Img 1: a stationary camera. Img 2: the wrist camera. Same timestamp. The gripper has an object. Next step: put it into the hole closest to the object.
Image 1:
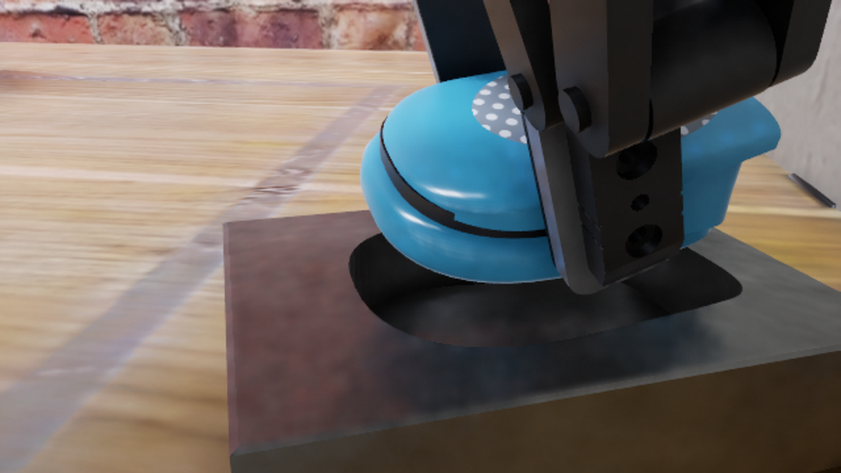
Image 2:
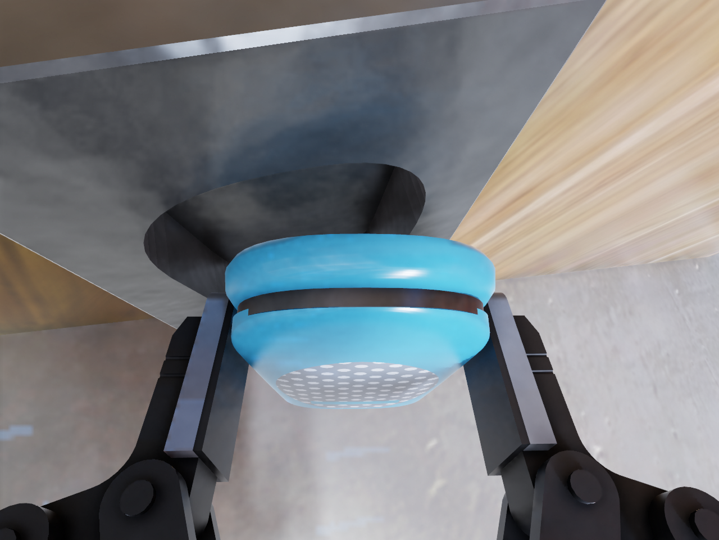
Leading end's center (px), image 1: (529, 200)
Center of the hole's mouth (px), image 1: (532, 264)
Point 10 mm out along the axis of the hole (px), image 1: (535, 220)
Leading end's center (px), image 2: (357, 289)
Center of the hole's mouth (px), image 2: (301, 258)
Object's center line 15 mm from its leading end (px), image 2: (357, 347)
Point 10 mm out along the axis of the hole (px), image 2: (309, 295)
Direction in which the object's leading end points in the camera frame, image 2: [-0.01, -0.95, 0.32]
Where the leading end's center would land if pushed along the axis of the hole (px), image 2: (347, 254)
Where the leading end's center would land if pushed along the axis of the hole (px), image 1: (526, 241)

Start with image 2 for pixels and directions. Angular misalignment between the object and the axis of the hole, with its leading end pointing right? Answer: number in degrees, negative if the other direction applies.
14

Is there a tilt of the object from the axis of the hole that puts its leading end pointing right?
Yes

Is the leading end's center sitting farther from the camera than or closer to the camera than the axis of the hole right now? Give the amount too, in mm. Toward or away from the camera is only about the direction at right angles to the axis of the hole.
5.1 mm farther

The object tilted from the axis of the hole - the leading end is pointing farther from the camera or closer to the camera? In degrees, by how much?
0°

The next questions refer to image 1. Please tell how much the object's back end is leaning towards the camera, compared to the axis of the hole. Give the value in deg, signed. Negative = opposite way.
12

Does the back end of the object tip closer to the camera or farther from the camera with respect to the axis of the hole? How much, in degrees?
12° closer
